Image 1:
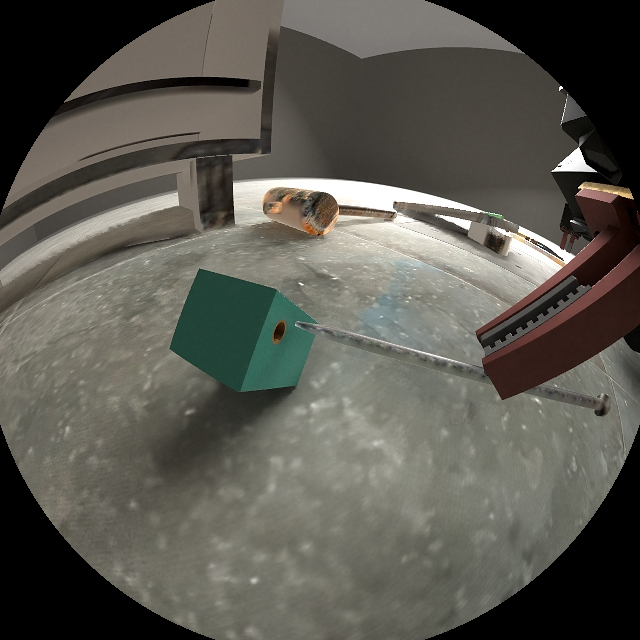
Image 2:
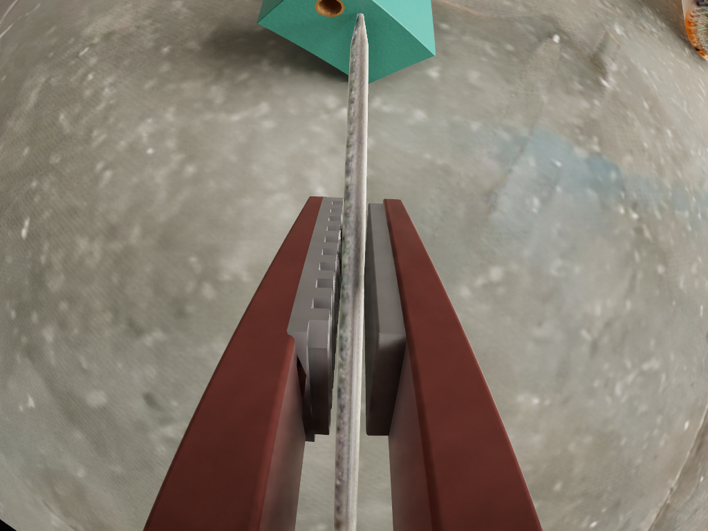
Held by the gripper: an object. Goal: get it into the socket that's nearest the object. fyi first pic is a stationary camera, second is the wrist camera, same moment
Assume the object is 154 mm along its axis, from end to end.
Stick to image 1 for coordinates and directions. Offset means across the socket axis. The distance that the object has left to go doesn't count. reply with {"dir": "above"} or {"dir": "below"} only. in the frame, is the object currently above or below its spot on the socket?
{"dir": "above"}
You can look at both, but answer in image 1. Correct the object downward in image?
Yes
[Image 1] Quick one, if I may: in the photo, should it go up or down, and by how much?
Down, 5.0 mm
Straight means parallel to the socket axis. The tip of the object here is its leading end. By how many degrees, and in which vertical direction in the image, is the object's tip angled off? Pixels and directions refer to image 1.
2° down
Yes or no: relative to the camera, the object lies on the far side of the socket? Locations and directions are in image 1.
Yes
